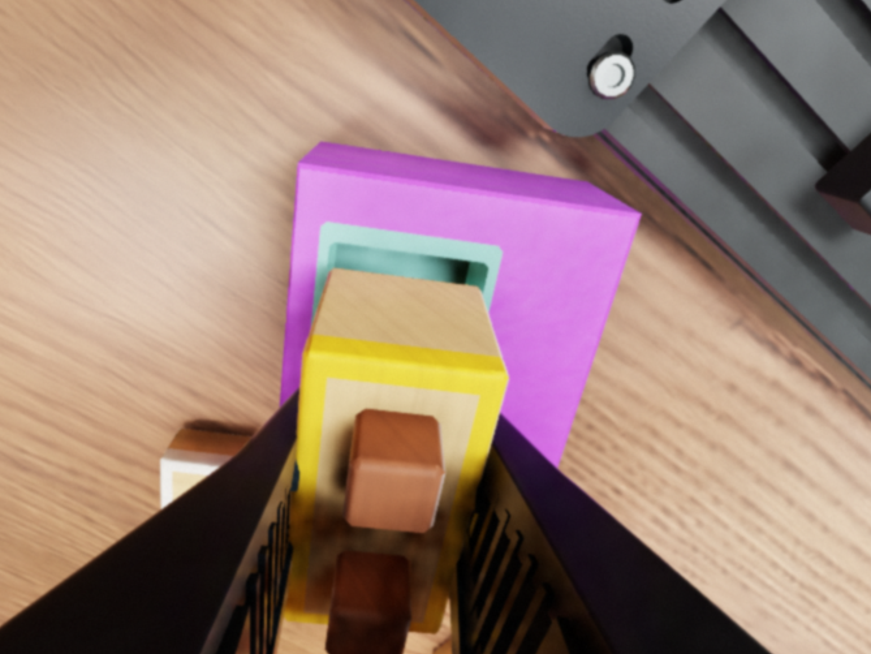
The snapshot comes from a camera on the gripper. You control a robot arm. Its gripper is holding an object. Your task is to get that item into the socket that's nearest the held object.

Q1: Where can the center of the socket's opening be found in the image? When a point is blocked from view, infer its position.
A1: (389,381)

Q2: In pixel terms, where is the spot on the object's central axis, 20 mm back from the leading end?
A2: (383,465)

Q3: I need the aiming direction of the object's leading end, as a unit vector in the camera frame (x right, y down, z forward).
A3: [0.00, -0.40, 0.91]

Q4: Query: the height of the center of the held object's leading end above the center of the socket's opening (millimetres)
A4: 8.3

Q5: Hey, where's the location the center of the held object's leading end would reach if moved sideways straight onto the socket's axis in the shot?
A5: (388,402)

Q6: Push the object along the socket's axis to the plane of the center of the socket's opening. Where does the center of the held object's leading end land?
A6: (387,379)

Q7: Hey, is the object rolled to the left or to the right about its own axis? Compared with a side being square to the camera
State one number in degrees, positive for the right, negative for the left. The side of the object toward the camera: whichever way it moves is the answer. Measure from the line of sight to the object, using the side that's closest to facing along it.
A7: 5.3

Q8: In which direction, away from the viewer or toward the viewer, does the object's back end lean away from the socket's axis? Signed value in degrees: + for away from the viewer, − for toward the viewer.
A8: 2.4

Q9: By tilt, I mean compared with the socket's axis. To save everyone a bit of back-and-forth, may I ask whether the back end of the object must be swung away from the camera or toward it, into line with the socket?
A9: Toward

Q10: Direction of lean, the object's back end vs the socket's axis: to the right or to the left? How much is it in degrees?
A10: 0.4° left

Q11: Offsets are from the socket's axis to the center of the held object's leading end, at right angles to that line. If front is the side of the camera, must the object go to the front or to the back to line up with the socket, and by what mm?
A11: To the back, 0.7 mm.
